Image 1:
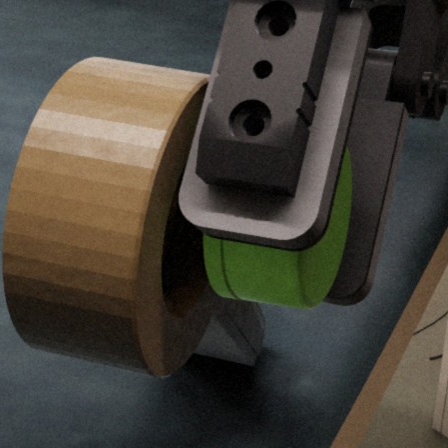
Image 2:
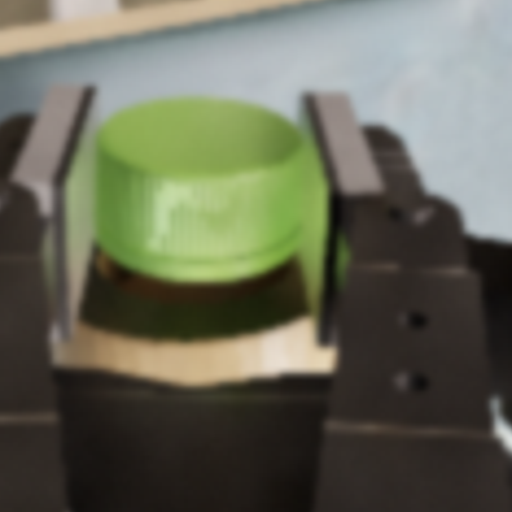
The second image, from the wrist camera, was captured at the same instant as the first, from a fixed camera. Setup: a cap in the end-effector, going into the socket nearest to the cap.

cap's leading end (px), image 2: (198, 229)
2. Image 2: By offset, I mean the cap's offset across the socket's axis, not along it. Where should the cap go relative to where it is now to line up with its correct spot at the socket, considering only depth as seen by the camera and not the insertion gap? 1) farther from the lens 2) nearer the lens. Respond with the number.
1
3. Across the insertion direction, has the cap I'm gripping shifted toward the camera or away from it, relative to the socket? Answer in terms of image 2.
It has shifted toward the camera.
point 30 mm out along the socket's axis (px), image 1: (370, 261)
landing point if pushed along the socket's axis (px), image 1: (203, 200)
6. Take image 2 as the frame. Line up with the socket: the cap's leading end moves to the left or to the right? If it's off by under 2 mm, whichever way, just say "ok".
ok
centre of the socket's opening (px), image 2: (200, 251)
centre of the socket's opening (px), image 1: (196, 227)
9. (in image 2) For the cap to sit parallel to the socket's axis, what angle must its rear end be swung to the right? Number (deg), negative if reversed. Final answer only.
-5
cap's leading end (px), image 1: (238, 207)
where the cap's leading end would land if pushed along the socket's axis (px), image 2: (201, 266)
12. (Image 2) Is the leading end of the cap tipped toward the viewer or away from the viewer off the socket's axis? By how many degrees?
away, 1°
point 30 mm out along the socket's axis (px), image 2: (186, 68)
